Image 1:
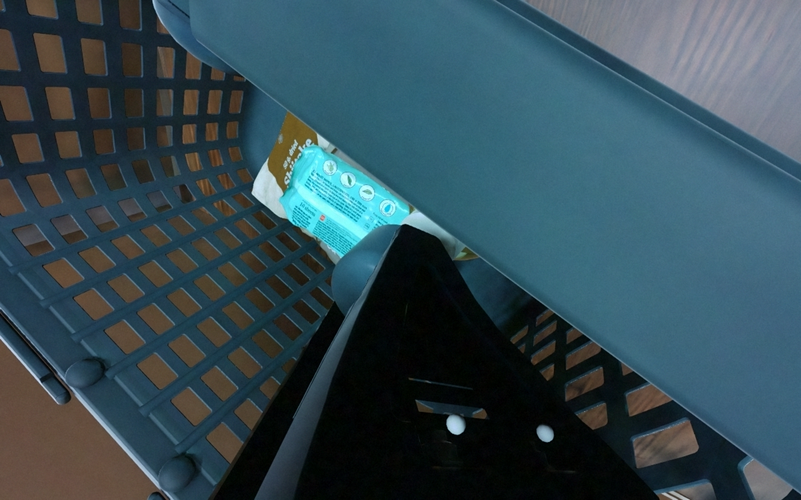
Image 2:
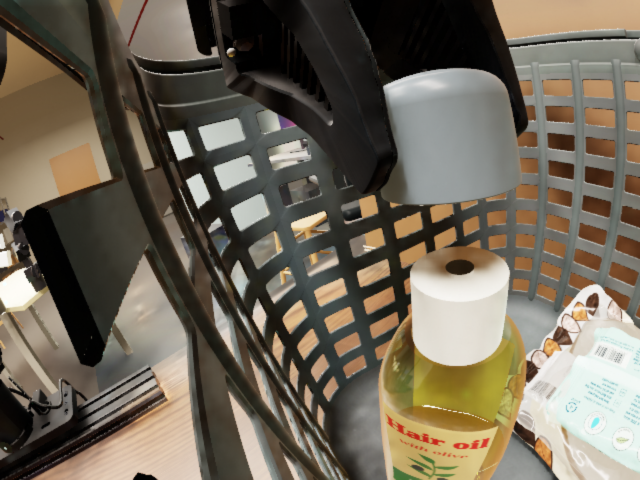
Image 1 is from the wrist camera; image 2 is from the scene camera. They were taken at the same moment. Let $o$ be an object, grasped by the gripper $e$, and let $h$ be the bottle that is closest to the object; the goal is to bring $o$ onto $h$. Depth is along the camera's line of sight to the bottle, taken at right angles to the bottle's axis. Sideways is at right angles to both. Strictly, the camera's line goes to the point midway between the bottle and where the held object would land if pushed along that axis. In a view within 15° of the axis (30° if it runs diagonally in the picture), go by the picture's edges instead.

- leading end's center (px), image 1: (400, 265)
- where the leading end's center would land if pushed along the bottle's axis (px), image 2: (455, 268)
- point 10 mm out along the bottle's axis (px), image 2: (459, 232)
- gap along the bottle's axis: 22.8 mm

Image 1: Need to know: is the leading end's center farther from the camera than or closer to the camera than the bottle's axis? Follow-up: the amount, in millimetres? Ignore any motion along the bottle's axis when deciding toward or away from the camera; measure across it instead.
closer, 1.7 mm

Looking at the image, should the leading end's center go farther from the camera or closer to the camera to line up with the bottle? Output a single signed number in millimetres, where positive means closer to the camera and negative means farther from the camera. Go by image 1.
-1.7
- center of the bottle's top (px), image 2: (460, 266)
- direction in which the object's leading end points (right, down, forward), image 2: [0.24, 0.92, 0.31]
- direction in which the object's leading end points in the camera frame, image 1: [0.42, -0.46, 0.78]
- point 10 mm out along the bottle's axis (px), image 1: (413, 253)
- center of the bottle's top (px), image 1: (424, 244)
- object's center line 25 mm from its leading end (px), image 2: (430, 78)
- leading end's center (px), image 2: (451, 184)

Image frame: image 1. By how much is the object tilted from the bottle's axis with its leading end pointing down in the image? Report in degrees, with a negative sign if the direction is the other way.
-4

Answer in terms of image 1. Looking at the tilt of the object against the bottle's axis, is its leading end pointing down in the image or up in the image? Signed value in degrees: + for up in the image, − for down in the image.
4
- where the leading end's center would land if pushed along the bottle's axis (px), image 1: (426, 242)
